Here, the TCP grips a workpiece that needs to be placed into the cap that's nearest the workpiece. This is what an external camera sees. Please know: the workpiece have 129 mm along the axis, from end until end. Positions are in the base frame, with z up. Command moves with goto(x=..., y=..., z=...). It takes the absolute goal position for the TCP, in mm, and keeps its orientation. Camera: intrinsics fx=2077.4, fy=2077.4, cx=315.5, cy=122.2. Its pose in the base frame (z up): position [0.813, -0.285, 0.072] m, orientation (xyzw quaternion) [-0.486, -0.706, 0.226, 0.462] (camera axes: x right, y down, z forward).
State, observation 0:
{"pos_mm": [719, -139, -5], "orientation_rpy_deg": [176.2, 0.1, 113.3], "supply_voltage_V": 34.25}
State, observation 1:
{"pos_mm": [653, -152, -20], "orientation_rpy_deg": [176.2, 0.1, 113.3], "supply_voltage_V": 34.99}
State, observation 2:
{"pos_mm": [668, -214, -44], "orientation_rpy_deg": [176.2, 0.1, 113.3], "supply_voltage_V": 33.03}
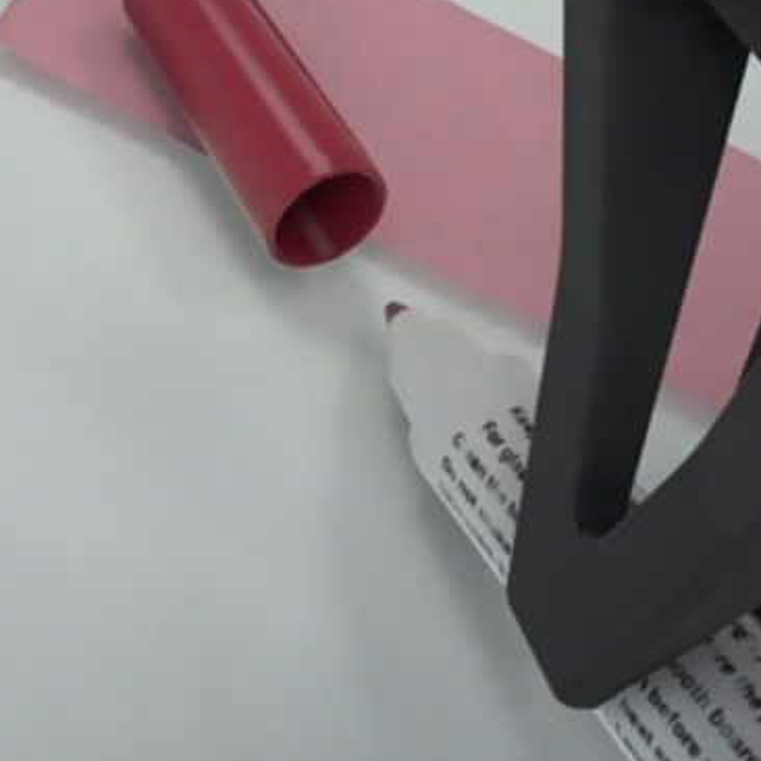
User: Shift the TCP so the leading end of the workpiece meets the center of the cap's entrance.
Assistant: goto(x=667, y=-225, z=-38)
